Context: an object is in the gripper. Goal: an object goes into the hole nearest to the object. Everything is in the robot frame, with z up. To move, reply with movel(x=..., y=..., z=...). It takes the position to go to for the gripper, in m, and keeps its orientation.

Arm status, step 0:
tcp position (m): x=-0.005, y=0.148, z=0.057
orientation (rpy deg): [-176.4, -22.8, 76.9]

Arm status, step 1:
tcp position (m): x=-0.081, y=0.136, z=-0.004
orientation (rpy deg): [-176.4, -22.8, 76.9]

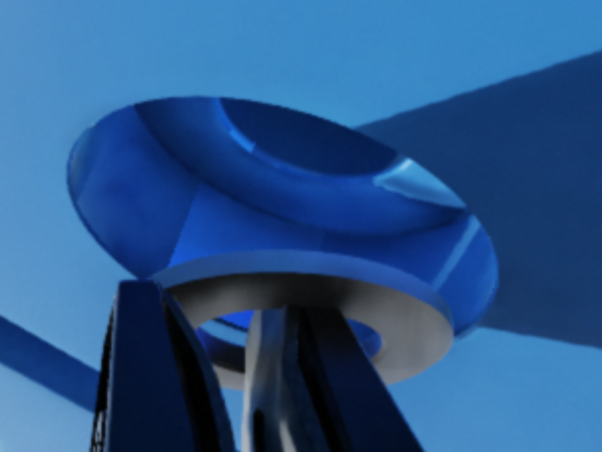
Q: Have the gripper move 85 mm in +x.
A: movel(x=0.004, y=0.136, z=-0.004)
